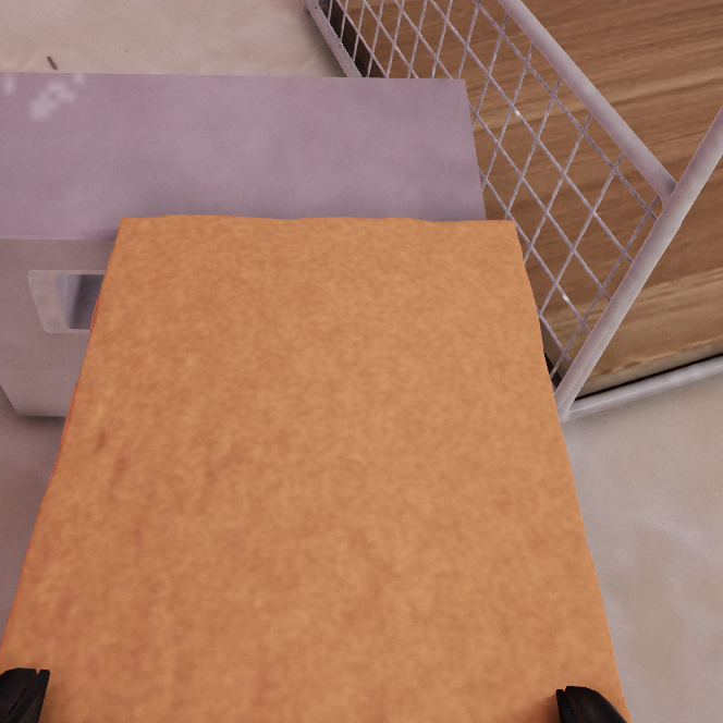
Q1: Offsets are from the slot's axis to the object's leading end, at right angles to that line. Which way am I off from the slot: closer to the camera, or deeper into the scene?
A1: Closer to the camera.

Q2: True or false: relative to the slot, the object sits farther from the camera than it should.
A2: False

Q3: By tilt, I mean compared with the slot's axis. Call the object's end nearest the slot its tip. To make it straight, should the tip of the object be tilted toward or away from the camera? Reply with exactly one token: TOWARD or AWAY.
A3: TOWARD

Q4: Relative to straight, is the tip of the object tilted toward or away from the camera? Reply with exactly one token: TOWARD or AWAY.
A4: AWAY

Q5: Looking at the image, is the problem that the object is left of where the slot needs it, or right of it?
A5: It's right of it.

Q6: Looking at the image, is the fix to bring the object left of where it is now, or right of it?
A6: The fix is to bring it left.
